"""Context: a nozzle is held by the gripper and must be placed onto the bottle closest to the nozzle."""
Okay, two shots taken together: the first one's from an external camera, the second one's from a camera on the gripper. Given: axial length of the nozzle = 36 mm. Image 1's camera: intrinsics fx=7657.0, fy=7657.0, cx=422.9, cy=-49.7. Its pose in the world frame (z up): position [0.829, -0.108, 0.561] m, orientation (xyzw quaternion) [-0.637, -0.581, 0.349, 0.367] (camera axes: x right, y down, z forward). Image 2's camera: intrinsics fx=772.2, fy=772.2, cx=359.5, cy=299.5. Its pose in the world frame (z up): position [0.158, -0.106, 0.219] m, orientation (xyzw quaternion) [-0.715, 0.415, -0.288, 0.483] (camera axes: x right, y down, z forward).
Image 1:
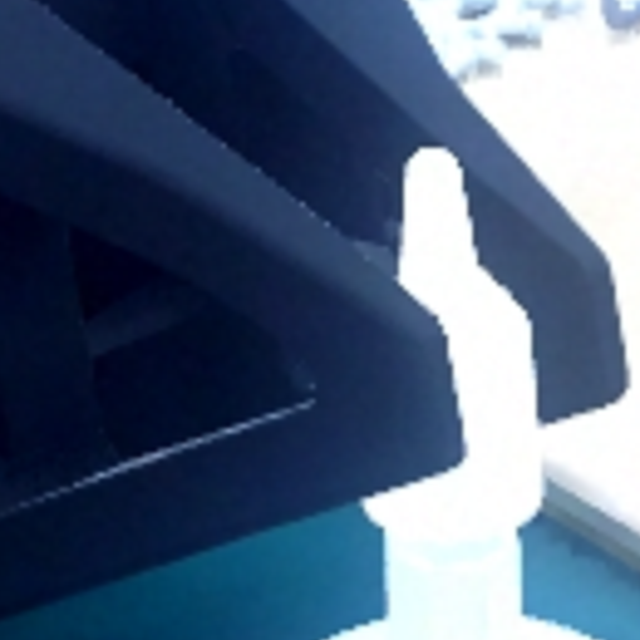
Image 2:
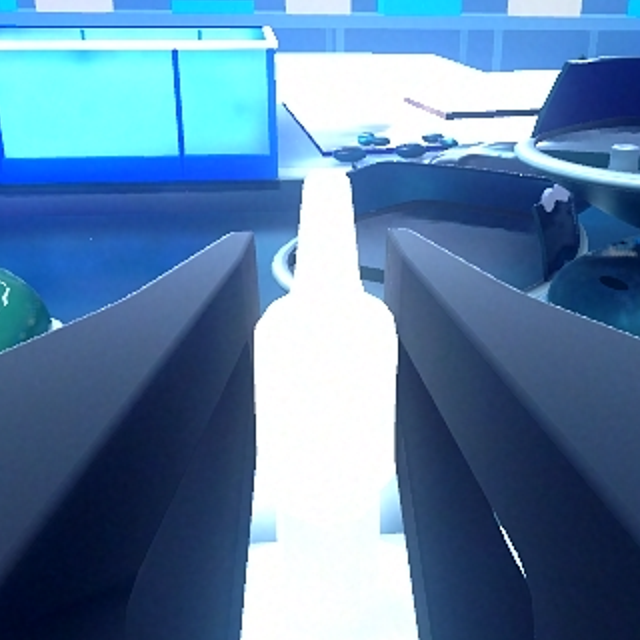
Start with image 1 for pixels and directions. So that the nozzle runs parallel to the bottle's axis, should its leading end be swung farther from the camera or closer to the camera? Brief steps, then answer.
If it were straight, the nozzle would be seen about 57° from end-on
It's seen about 59° from end-on
Its upper end leans 59 - 57 = 2° farther from the camera, so its leading end points closer to the camera
So: Farther

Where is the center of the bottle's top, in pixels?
x=453, y=535

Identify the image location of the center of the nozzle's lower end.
x=452, y=495

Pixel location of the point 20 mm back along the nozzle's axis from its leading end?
x=447, y=310

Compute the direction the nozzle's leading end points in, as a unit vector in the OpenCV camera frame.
[0.02, 0.89, 0.45]

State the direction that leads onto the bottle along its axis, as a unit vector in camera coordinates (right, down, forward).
[0.02, 0.87, 0.49]

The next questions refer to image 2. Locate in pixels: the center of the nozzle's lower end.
x=326, y=461

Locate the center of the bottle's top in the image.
x=327, y=492

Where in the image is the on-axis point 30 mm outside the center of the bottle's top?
x=325, y=263

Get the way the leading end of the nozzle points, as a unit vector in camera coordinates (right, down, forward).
[0.01, 0.92, 0.40]

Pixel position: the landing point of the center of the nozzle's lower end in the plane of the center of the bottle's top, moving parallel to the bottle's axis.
x=326, y=492

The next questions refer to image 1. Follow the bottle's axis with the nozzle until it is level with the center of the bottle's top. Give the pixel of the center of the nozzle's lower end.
x=452, y=535

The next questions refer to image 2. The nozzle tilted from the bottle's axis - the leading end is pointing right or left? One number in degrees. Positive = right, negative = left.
1
